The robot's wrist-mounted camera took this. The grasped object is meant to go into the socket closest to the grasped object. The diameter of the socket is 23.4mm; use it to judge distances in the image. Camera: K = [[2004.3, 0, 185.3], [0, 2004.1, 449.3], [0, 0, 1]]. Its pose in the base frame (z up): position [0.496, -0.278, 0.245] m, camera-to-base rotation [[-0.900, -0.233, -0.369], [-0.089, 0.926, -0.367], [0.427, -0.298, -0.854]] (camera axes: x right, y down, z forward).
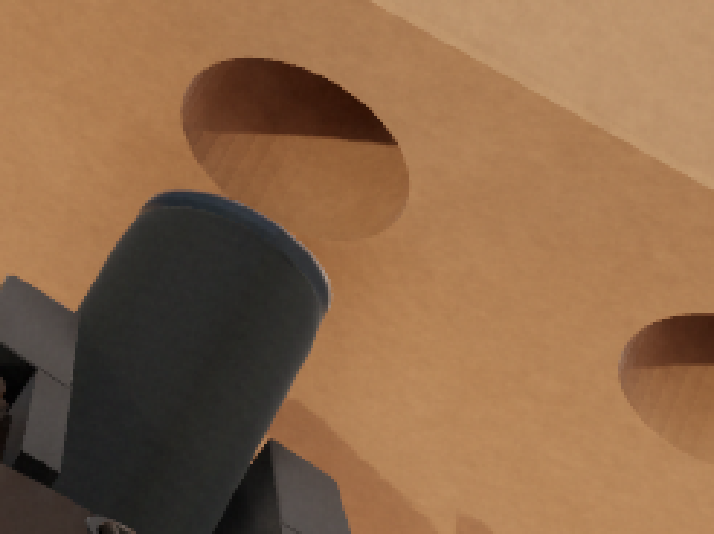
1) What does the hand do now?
Tilt the grasped object's rear end 7.8 deg nearer to the camera, pivoting on its leading end. Shift the grasped object 2.3 mm nearer to the camera. Then push it straight in.

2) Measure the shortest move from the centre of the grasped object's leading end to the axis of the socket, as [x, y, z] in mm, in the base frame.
[0.6, -0.3, 2.2]

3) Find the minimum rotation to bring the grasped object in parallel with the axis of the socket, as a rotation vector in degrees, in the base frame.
[7, -3, -2]

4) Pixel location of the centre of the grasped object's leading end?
(236, 256)

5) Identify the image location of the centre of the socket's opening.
(293, 153)

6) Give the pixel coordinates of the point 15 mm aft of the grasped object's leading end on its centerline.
(162, 387)

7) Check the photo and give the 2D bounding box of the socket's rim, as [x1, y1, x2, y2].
[181, 57, 409, 241]

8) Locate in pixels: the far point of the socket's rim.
(257, 216)

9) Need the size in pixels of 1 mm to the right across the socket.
10.7

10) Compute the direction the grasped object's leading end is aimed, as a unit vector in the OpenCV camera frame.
[0.45, -0.82, 0.36]

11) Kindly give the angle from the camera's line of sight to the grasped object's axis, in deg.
63.6

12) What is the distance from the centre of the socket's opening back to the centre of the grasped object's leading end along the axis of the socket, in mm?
11.7

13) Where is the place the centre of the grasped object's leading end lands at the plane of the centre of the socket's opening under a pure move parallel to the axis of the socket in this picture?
(287, 167)
